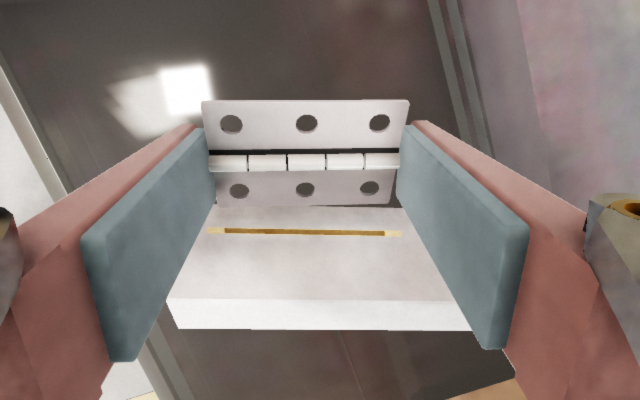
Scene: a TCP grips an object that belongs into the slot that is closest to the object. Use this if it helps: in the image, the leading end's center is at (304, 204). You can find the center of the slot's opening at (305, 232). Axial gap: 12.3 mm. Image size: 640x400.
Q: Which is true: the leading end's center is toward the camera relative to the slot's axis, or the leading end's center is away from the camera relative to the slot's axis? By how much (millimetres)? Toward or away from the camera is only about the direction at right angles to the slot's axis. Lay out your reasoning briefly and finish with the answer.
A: Leading end at (304, 204), slot at (305, 232)
Gap along the axis ≈ 12.3 mm
Pushed straight in, it lands at (304, 231)
Its miss has a component of 0.6 px away from the camera
Scale that way ≈ 2.53 px/mm
Offset = 0.6 / 2.53 = 0.2 mm
So: away, 0.2 mm
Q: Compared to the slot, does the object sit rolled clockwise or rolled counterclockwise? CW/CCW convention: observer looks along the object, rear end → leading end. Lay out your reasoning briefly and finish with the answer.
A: Across its leading end, its midline runs from (218, 206) to (388, 202)
Matched to the slot, that would run from (218, 202) to (389, 206)
So it's rolled about 4° counterclockwise
So: counterclockwise
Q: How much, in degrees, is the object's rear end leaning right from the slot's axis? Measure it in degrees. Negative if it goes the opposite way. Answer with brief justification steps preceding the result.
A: Leading end at (304, 204)
30 mm back along its center line: (306, 112)
If it were straight, that would be at (307, 117)
The difference has a component of 0.4 px left
At about 4.24 px/mm, that's 0.4 / 4.24 = 0.1 mm
Its rear end leans asin(0.1 / 30) = 0° that way
So: 0
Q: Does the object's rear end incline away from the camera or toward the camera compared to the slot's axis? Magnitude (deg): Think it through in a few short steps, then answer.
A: Leading end at (304, 204)
30 mm back along its center line: (306, 112)
If it were straight, that would be at (307, 117)
The difference has a component of 5.7 px away from the camera
At about 2.48 px/mm, that's 5.7 / 2.48 = 2.3 mm
Its rear end leans asin(2.3 / 30) = 4° that way, so its leading end points toward the camera
So: away, 4 degrees
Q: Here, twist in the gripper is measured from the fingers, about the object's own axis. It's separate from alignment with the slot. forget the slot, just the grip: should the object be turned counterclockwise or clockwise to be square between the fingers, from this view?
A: clockwise
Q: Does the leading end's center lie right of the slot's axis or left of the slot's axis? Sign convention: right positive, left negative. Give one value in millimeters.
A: -0.3
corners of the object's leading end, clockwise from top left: (218, 205), (388, 201), (389, 203), (217, 208)
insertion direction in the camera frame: [-0.04, 0.69, 0.73]
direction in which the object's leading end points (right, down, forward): [-0.04, 0.74, 0.67]
